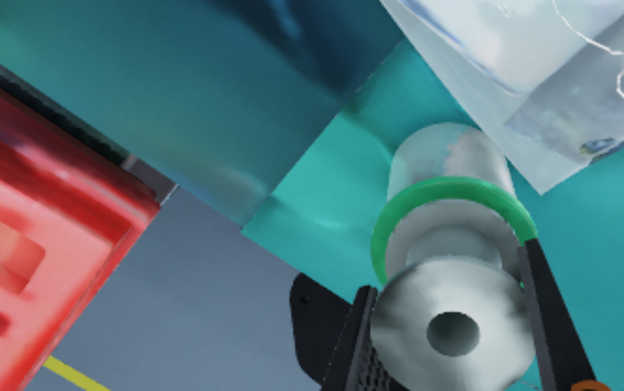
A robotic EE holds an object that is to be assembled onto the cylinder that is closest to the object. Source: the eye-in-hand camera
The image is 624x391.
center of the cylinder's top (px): (454, 255)
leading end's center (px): (453, 260)
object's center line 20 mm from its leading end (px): (453, 294)
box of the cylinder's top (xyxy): [370, 181, 540, 322]
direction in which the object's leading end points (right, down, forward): [0.09, -0.28, 0.96]
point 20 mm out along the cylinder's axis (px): (455, 291)

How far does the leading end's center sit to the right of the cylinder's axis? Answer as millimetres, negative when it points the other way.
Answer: -0.3

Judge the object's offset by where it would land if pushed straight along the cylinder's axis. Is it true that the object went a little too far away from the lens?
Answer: No

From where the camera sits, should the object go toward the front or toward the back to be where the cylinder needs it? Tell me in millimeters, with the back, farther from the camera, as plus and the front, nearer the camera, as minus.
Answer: +5.3 mm

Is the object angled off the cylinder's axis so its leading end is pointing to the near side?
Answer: no
